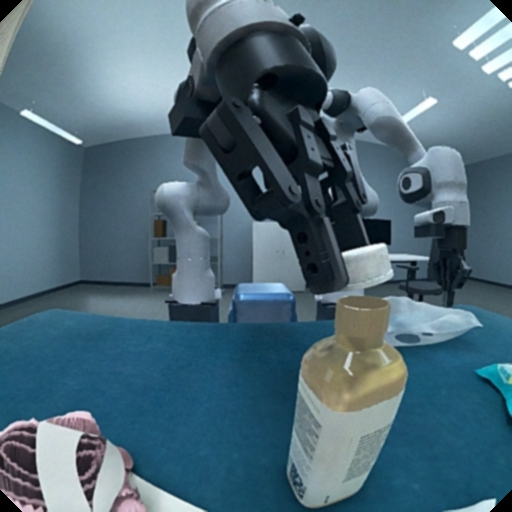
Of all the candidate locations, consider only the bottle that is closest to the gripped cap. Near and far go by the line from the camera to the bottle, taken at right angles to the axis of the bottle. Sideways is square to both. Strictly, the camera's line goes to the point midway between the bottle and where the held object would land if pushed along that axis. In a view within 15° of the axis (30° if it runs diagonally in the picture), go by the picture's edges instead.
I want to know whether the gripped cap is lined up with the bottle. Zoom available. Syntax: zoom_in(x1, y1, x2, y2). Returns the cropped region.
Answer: zoom_in(300, 220, 400, 320)
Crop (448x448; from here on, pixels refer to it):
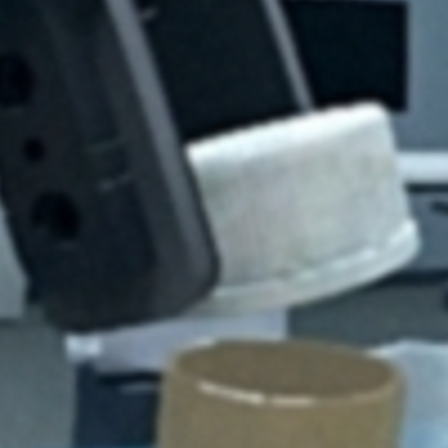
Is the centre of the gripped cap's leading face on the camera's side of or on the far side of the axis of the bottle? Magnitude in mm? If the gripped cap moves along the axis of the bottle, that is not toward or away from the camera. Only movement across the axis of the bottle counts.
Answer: Hard to tell from this view: somewhere between 2 mm to the far side and 12 mm to the far side. I'd look again from closer, or from another side.
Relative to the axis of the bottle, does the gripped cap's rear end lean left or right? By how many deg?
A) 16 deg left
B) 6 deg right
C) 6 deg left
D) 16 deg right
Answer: A
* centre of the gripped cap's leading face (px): [280, 276]
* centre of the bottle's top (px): [284, 366]
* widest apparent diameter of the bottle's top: 245 px
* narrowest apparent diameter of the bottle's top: 64 px
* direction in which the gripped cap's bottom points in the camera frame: [0.25, 0.97, -0.02]
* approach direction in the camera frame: [0.00, 1.00, 0.08]
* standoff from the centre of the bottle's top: 11 mm
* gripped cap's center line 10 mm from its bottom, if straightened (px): [284, 200]
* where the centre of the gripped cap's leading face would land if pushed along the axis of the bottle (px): [274, 356]
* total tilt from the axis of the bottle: 16 deg
